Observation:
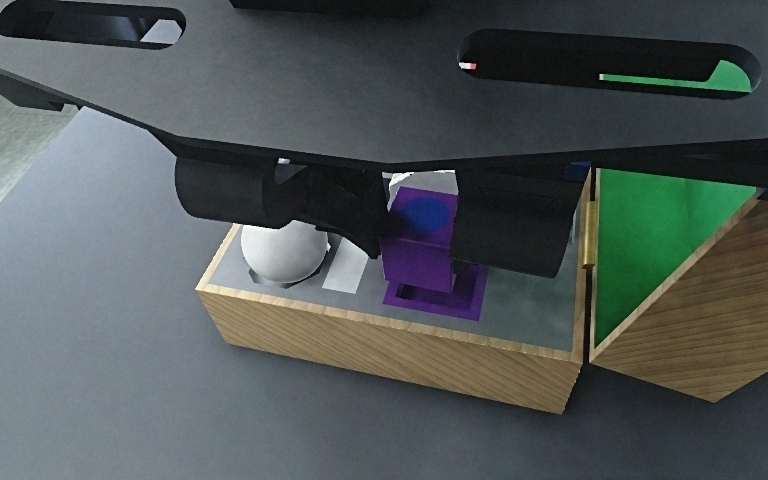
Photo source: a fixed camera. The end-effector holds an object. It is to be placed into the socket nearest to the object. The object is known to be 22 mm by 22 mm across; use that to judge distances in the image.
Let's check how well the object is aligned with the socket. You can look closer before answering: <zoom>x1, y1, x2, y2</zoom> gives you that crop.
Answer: <zoom>370, 150, 550, 330</zoom>
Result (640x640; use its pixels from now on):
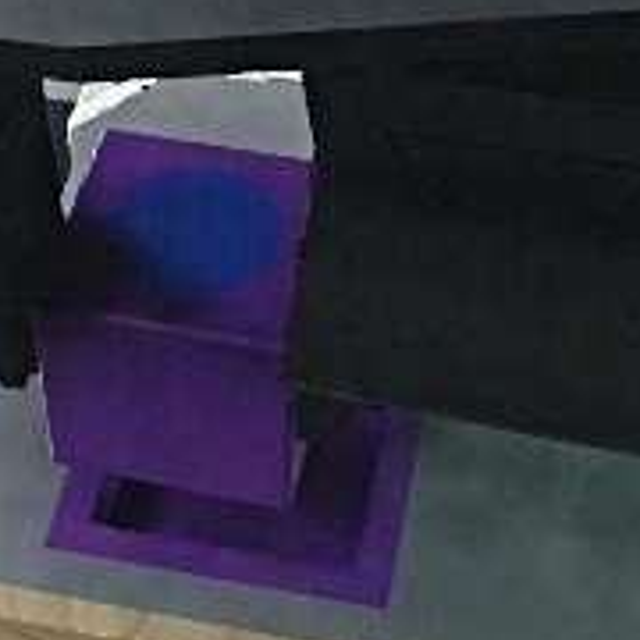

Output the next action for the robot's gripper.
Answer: Move the object 4 mm right and 2 mm away from the camera. Then push it straight in.

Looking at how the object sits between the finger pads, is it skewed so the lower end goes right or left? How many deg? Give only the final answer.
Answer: 0 degrees

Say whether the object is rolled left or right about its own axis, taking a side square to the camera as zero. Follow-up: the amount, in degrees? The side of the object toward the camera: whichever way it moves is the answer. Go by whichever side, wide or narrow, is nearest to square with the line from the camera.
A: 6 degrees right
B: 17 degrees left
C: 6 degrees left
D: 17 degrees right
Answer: B
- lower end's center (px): (198, 395)
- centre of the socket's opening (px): (245, 441)
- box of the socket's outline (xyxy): [84, 323, 399, 573]
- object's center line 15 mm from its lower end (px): (194, 286)
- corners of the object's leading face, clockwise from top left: (117, 288), (342, 328), (289, 514), (49, 465)
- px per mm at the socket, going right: 10.4
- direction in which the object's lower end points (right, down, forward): [0.08, 0.65, 0.75]
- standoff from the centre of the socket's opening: 10 mm
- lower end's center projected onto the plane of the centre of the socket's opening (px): (201, 457)
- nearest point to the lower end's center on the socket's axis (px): (245, 378)
